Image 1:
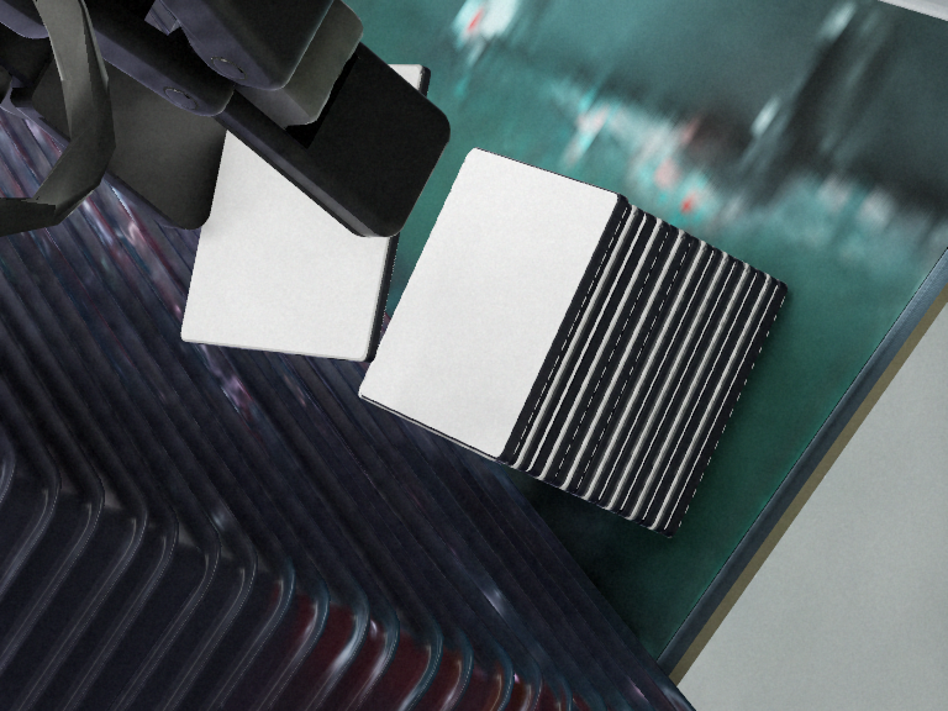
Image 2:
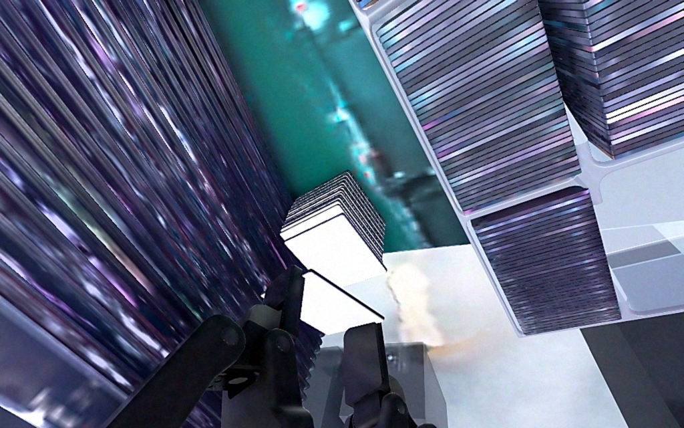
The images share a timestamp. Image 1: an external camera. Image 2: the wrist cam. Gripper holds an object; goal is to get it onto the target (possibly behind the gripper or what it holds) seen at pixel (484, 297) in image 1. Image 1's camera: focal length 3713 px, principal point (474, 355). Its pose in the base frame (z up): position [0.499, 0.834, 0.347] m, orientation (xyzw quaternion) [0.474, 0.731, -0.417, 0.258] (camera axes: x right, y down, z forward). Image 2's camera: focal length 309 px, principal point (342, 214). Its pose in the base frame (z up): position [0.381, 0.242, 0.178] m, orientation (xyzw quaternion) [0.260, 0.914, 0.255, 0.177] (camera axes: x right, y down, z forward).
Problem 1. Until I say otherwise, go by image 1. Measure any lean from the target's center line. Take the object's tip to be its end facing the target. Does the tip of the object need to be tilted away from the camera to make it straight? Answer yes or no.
no
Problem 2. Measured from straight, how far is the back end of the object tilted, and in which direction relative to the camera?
9°, toward the camera
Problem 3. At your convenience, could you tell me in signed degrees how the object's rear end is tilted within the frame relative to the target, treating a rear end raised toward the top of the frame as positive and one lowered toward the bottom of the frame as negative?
-8°
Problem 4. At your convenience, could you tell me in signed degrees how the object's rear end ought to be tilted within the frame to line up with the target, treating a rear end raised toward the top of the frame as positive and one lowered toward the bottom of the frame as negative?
+8°
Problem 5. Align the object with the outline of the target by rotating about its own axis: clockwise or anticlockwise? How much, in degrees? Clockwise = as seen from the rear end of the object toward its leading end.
clockwise, 10°
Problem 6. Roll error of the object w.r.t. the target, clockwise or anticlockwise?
anticlockwise
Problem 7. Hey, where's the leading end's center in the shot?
(308, 209)
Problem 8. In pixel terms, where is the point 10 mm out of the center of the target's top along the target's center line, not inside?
(435, 273)
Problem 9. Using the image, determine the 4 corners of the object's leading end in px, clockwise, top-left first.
(245, 65), (433, 67), (376, 364), (189, 342)
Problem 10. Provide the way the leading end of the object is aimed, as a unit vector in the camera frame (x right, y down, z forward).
[0.75, 0.19, 0.64]
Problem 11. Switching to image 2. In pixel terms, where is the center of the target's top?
(335, 257)
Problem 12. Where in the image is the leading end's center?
(321, 304)
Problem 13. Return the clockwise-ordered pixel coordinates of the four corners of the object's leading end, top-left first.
(261, 292), (311, 267), (385, 317), (328, 331)
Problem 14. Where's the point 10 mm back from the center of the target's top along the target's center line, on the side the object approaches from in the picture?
(331, 269)
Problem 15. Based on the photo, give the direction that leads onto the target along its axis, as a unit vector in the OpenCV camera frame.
[0.19, -0.56, 0.81]
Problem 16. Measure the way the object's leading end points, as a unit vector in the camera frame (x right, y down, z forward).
[0.22, -0.71, 0.66]
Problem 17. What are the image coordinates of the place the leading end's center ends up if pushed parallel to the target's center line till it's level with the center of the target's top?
(335, 257)
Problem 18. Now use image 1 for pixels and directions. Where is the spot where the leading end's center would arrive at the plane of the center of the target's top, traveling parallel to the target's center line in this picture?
(486, 295)
